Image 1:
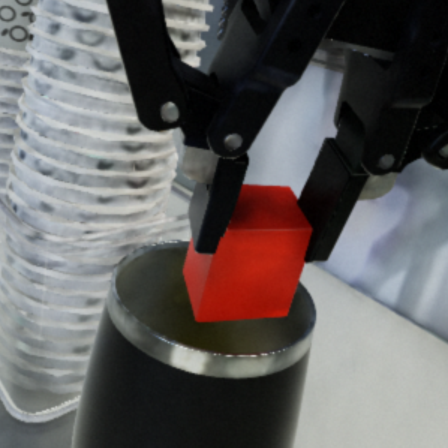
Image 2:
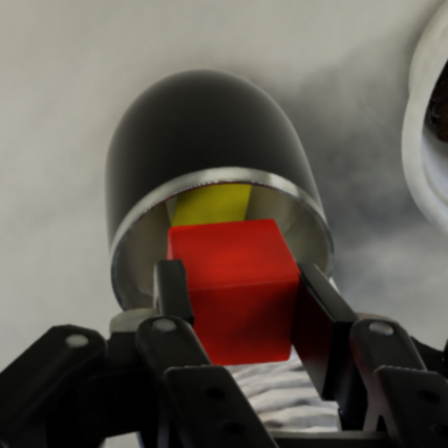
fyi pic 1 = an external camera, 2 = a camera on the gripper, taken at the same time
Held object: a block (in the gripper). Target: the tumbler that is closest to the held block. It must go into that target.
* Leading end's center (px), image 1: [232, 294]
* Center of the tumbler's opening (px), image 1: [214, 288]
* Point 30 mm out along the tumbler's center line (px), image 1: [230, 216]
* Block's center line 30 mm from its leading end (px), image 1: [251, 220]
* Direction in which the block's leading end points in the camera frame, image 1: [-0.21, 0.94, 0.26]
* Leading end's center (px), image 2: [217, 257]
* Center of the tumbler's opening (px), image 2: [221, 273]
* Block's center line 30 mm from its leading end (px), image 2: [230, 316]
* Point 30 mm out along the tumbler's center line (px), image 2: [234, 335]
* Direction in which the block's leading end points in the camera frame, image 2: [-0.01, -0.53, 0.85]
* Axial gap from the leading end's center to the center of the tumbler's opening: 4.7 mm
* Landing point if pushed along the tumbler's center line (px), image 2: [216, 248]
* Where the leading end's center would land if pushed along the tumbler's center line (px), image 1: [230, 305]
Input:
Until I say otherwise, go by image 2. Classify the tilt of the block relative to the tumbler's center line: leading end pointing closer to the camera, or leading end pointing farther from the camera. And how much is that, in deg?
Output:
Farther, 3°
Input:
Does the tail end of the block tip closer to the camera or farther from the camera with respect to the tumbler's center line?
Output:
Closer
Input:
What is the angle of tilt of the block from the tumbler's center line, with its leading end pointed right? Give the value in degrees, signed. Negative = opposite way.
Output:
-1
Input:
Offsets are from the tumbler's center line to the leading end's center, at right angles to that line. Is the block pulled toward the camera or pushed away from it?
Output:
pulled
